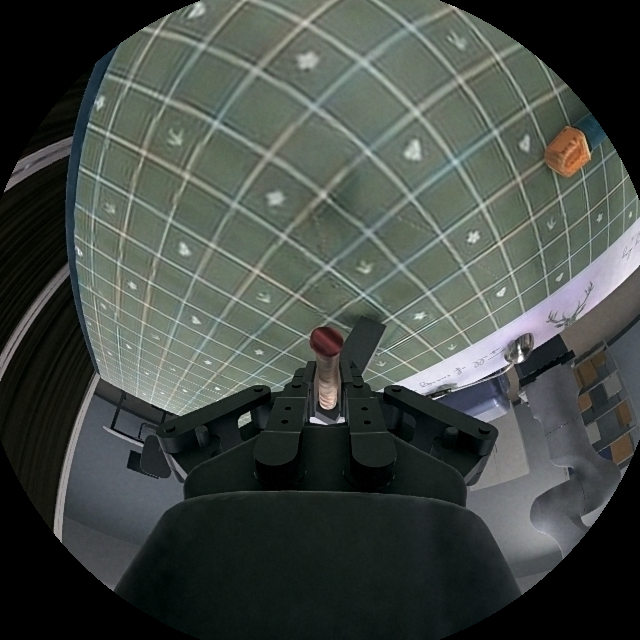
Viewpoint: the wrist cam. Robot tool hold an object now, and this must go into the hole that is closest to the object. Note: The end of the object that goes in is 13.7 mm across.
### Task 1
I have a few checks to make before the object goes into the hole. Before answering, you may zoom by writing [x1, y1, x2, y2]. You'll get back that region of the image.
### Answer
[280, 350, 380, 450]
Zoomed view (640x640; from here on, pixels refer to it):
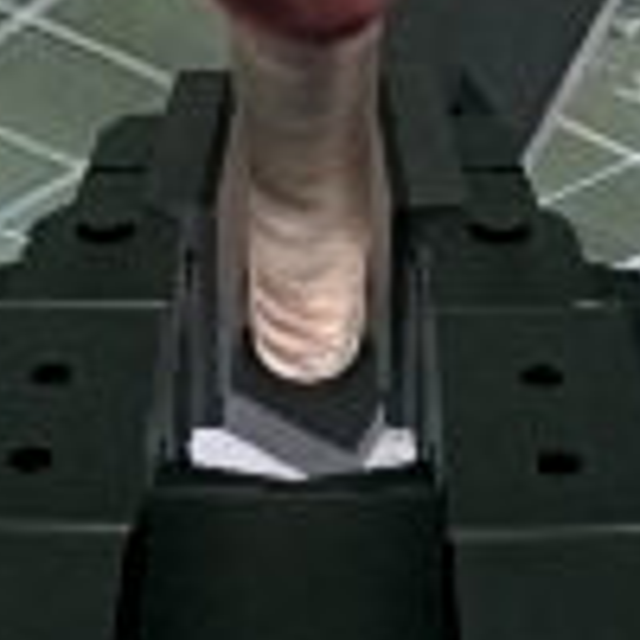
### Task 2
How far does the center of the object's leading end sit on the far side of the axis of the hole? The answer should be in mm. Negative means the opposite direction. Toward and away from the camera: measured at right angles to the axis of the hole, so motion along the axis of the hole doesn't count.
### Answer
-5.4
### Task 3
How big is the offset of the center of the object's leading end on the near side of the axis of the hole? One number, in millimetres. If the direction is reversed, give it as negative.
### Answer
+5.4
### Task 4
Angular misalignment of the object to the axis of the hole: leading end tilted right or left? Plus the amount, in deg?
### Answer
1 degree right
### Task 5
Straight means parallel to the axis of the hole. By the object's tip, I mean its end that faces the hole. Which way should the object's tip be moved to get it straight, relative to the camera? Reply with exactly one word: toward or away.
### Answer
away
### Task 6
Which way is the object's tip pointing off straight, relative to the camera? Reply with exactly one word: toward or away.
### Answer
toward
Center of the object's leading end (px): (307, 335)
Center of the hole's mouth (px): (306, 321)
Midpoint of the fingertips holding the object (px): (305, 182)
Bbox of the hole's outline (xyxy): [238, 260, 375, 384]
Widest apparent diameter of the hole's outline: 137 px
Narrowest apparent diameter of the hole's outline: 124 px
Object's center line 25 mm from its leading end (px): (307, 245)
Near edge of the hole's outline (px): (303, 385)
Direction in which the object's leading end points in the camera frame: [0.03, 0.70, 0.71]
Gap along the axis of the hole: 8.4 mm
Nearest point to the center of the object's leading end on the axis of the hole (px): (308, 297)
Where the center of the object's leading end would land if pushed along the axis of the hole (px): (306, 358)
